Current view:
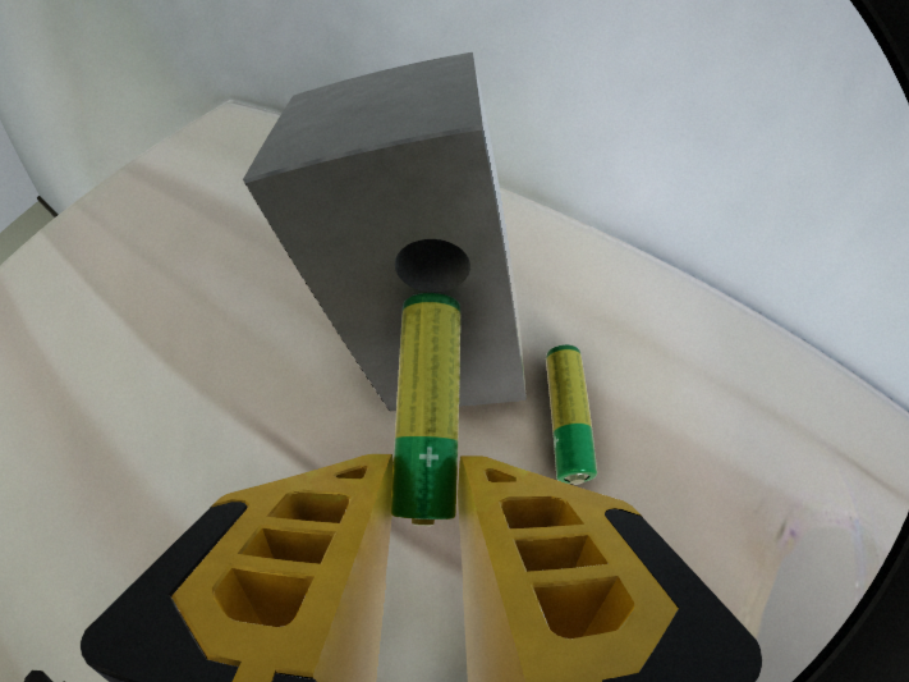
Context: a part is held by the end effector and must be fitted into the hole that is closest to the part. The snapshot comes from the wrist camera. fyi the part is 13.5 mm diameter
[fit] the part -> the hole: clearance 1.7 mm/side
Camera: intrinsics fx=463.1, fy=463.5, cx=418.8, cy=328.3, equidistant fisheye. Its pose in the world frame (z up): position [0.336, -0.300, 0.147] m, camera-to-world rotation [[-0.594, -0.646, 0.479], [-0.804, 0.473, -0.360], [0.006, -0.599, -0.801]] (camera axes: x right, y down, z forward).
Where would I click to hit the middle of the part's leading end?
[431, 302]

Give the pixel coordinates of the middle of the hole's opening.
[432, 267]

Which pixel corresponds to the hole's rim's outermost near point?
[433, 238]

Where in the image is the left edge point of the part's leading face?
[403, 300]

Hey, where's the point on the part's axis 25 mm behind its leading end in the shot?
[427, 407]

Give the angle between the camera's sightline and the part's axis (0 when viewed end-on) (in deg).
66

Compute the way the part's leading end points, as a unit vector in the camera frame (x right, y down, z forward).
[0.04, -0.93, 0.36]

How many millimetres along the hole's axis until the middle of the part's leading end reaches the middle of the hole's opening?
2.3 mm

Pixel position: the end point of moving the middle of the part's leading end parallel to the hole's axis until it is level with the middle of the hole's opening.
[432, 294]

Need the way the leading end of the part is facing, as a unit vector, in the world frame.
[0.75, -0.61, 0.27]

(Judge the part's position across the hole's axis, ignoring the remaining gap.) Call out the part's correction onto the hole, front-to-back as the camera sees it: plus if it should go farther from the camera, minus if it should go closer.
-9.4 mm

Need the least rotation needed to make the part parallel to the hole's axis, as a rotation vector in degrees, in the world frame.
[10, 12, 0]

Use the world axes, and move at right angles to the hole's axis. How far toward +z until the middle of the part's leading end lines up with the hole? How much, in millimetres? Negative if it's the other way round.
9.4

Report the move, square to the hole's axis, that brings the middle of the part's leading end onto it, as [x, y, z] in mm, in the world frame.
[0.1, 0.2, 9.4]

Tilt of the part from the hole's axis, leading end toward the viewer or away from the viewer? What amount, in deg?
16 degrees toward

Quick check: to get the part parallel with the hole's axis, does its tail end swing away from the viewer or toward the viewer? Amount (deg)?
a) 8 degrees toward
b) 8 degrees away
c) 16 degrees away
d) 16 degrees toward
d

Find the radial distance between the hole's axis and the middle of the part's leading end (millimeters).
9.4
